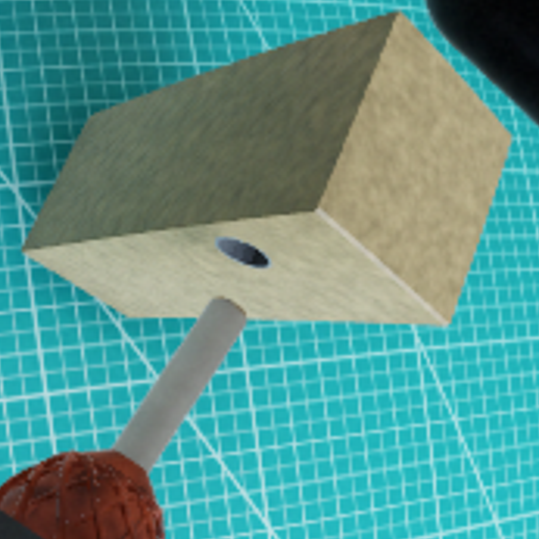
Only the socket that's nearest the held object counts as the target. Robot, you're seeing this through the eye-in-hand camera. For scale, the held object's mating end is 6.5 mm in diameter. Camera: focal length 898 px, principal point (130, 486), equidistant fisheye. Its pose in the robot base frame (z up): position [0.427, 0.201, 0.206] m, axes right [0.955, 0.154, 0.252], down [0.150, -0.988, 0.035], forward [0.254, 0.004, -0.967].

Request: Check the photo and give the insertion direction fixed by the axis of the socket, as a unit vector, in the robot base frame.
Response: [0.27, 0.96, 0.00]
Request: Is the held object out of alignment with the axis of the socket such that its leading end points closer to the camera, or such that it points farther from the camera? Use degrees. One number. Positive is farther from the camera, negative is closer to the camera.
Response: 2
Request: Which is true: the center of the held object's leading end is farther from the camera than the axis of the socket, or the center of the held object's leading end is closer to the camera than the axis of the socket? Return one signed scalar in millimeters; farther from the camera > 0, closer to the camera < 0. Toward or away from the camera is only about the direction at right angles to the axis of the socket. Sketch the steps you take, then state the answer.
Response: Leading end at (232, 306), socket at (242, 253)
Gap along the axis ≈ 10.0 mm
Pushed straight in, it lands at (256, 250)
Its miss has a component of 7.6 px closer to the camera
Scale that way ≈ 2.25 px/mm
Offset = 7.6 / 2.25 = 3.4 mm
Answer: -3.4
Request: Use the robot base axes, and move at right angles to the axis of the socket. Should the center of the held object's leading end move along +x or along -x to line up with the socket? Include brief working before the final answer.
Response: Move right ≈ -1.8 mm, along [0.93, -0.26, 0.26]
Move farther from the camera ≈ 3.4 mm, along [0.25, -0.07, -0.97]
x: -1.8 × 0.93 + 3.4 × 0.25 = -0.8 mm
Answer: -x
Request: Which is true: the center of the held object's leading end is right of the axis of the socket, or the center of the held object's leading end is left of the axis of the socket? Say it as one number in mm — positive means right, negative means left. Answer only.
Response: 1.8
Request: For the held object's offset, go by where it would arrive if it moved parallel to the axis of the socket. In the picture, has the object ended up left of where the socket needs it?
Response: No
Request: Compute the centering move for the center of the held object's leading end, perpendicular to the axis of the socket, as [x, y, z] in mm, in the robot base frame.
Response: [-0.8, 0.2, -3.7]
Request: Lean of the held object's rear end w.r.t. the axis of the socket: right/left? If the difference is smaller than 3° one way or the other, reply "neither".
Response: left
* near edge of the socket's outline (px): (246, 243)
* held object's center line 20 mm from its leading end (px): (160, 414)
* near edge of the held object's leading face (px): (235, 300)
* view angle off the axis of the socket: 69°
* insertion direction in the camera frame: [0.41, -0.91, 0.07]
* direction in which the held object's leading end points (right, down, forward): [0.55, -0.83, 0.10]
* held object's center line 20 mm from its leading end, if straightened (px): (179, 425)
